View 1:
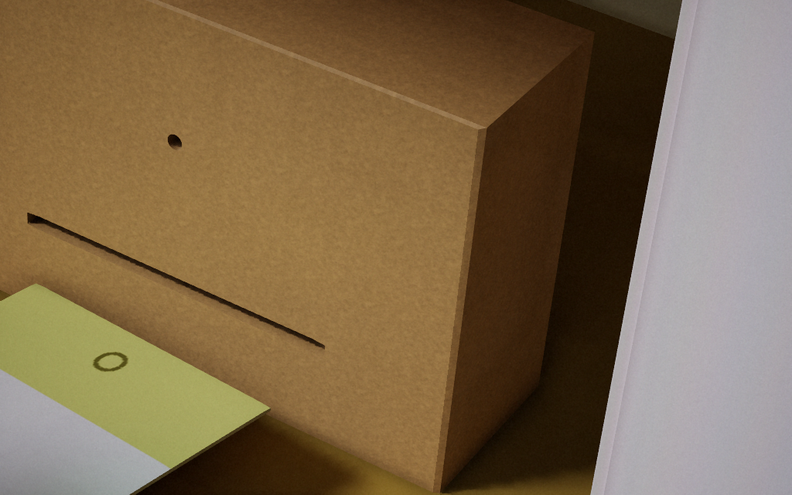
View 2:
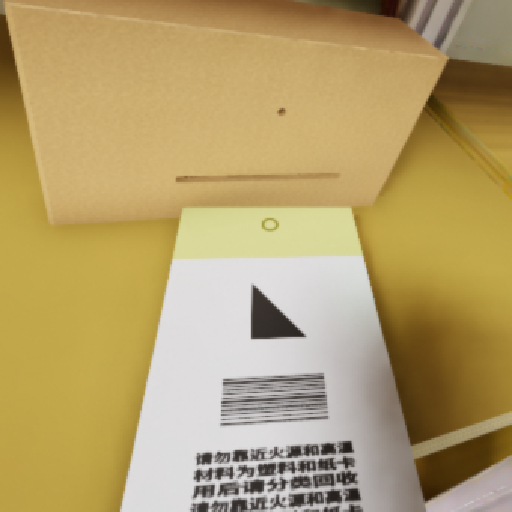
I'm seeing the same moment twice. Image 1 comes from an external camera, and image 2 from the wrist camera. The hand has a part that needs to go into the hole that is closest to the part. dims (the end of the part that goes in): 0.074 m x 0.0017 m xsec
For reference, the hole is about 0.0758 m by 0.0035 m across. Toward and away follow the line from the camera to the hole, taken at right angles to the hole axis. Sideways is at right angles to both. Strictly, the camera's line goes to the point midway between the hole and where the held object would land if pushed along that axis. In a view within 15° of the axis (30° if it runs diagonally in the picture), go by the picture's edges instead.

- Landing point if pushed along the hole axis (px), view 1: (175, 319)
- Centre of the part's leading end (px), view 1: (147, 343)

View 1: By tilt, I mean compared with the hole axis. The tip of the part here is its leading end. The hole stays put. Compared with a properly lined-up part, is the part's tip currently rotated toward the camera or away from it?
The tip is rotated 9° toward the camera.

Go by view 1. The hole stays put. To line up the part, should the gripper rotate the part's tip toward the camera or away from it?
Rotate the tip 9° away from the camera.
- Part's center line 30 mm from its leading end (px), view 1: (33, 410)
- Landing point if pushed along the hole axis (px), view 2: (264, 191)
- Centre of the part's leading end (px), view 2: (269, 208)
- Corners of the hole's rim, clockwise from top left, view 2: (175, 176), (341, 173), (338, 178), (175, 182)
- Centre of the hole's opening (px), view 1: (171, 282)
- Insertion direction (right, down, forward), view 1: [0.51, -0.47, 0.72]
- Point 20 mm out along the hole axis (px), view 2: (276, 211)

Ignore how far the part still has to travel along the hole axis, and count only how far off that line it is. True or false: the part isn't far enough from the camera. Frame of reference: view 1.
False
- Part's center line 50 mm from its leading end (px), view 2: (272, 319)

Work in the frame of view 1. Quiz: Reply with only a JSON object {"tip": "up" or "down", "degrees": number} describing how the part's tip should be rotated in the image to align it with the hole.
{"tip": "up", "degrees": 8}

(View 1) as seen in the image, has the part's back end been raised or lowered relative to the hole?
it's been raised.

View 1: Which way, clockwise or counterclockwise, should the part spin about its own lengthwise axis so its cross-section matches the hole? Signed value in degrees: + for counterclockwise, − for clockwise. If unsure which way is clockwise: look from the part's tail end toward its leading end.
-9

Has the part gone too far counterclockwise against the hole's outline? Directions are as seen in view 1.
Yes
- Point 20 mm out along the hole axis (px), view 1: (112, 330)
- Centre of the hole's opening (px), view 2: (264, 177)
